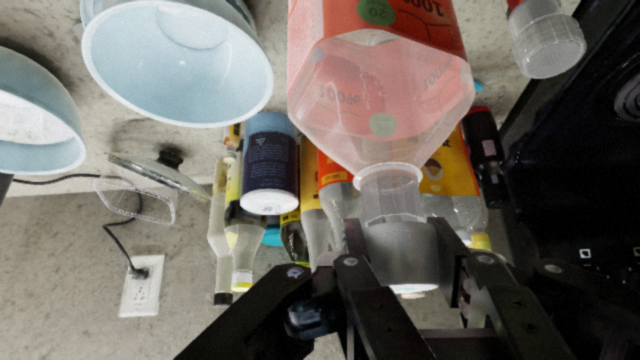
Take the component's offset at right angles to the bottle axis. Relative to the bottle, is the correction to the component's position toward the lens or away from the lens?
Away from the lens

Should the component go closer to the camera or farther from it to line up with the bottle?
Farther

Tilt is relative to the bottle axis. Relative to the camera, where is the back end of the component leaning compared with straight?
Away from the camera
